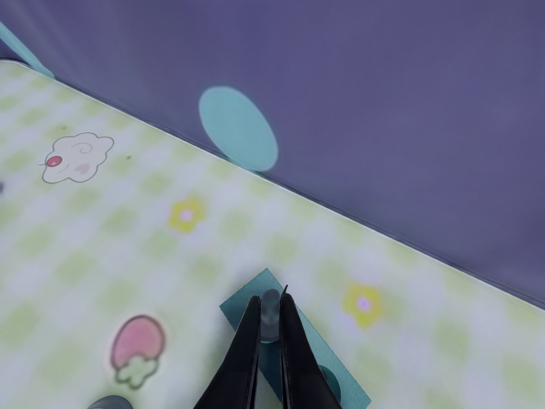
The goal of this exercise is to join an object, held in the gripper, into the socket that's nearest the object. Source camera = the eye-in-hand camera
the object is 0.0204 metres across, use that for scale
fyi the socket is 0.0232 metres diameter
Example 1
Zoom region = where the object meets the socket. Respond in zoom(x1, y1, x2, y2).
zoom(220, 280, 320, 380)
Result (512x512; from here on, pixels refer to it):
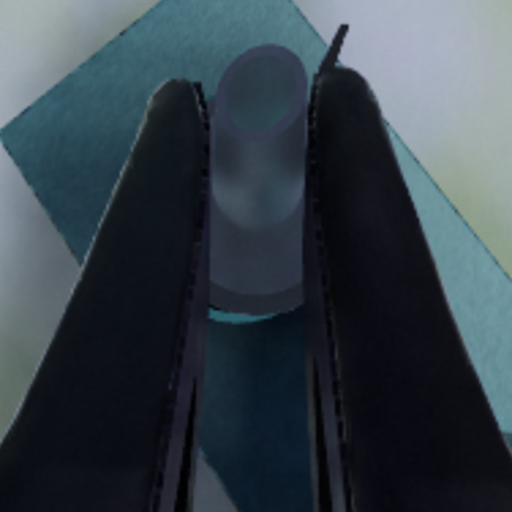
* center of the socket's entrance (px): x=238, y=201
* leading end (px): x=257, y=196
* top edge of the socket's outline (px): x=240, y=90
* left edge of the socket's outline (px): x=135, y=201
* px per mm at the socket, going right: 8.9
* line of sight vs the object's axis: 8°
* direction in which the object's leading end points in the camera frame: [-0.01, 0.57, 0.82]
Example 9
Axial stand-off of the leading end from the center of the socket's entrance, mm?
Can't tell exactly when looking along the axis: about 6 to 22 mm. A side view would help.
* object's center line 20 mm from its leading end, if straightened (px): x=262, y=185
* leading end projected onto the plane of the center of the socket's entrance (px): x=254, y=204
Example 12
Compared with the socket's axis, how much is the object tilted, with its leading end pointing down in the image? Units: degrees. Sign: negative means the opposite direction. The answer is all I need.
5
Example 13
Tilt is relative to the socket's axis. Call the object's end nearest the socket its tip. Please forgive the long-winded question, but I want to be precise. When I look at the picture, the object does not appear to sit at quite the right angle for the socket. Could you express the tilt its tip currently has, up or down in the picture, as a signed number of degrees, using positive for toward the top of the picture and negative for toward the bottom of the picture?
-5°
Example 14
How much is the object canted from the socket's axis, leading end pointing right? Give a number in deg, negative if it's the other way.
1
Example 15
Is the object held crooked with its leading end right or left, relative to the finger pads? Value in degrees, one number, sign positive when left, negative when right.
1
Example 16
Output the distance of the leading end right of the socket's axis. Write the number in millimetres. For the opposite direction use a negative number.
1.7
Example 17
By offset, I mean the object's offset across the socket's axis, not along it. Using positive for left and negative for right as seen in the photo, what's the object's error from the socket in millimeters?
-1.7 mm
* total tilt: 5°
